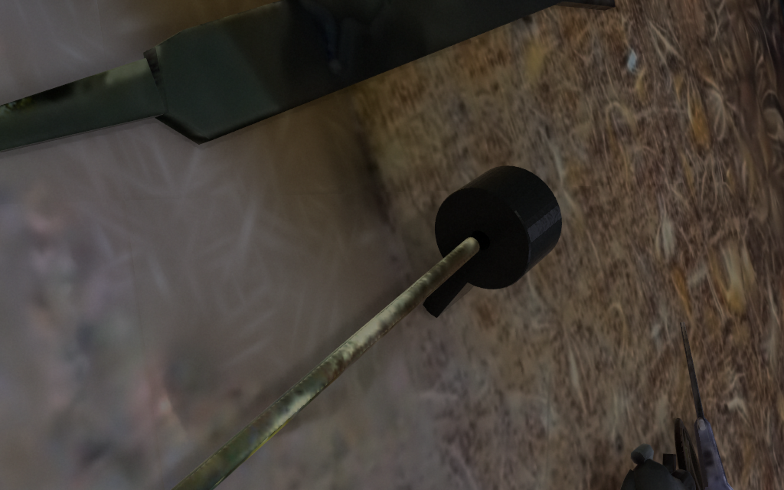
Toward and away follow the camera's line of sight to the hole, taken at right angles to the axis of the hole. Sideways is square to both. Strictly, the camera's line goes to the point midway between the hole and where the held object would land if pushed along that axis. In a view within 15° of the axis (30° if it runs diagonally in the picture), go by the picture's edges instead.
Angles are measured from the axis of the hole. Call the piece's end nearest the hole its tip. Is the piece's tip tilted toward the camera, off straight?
Yes.
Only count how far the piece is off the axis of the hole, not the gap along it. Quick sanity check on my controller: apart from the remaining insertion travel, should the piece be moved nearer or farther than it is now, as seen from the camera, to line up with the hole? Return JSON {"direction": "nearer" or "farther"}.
{"direction": "nearer"}
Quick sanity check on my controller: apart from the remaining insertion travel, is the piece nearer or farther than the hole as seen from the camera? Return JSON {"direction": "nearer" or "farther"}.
{"direction": "farther"}
